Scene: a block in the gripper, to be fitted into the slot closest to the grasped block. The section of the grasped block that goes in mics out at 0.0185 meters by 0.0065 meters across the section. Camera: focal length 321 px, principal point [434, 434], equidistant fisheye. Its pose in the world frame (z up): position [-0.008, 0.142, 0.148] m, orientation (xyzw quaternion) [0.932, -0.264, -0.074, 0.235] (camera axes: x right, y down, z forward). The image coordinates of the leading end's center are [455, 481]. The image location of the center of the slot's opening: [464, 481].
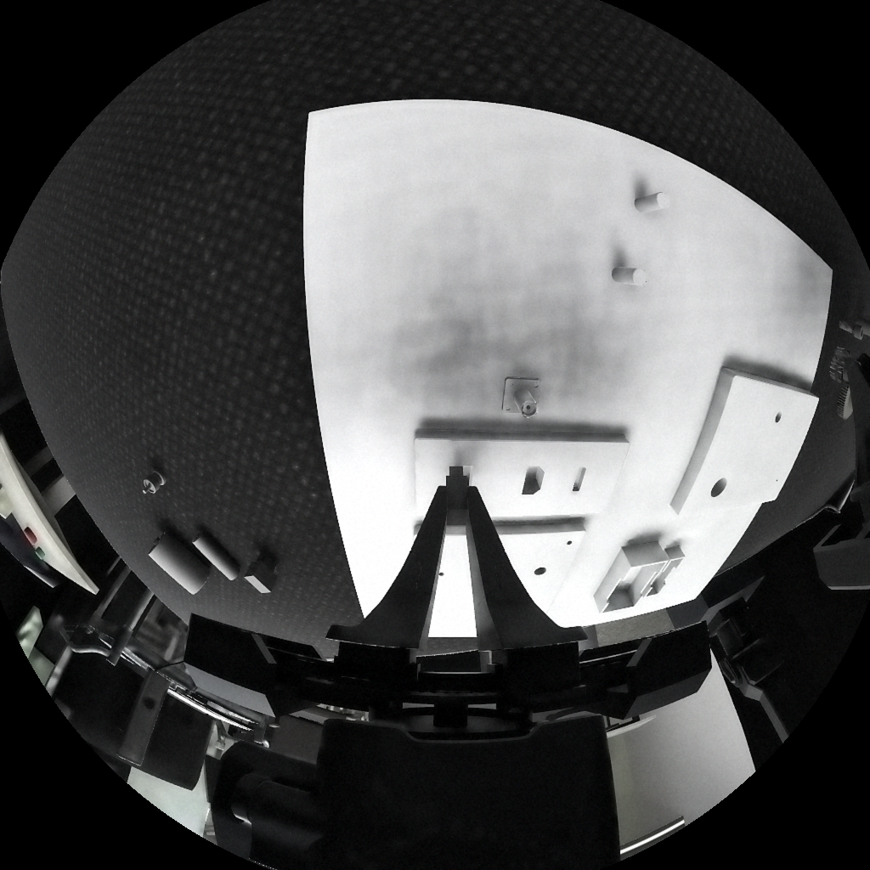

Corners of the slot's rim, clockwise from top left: [458, 465], [473, 465], [470, 495], [456, 495]
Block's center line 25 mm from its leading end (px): [456, 516]
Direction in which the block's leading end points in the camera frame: [0.03, -0.48, 0.88]
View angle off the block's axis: 37 degrees
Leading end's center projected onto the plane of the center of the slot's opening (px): [455, 475]
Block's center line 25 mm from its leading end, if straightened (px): [458, 516]
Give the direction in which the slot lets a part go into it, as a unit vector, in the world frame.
[0.00, 0.00, -1.00]
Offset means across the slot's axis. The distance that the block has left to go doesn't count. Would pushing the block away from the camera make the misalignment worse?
No
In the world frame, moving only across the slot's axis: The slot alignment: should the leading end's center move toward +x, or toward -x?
+x
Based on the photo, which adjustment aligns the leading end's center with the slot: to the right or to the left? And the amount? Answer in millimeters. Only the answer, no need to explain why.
Right, 4.5 mm
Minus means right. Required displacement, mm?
-4.5 mm
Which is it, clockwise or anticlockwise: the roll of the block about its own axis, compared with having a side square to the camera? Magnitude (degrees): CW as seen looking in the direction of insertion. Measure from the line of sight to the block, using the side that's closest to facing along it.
Clockwise, 2 degrees
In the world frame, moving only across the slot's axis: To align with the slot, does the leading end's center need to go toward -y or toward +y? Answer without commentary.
-y
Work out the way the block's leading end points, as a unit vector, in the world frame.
[0.02, -0.01, -1.00]
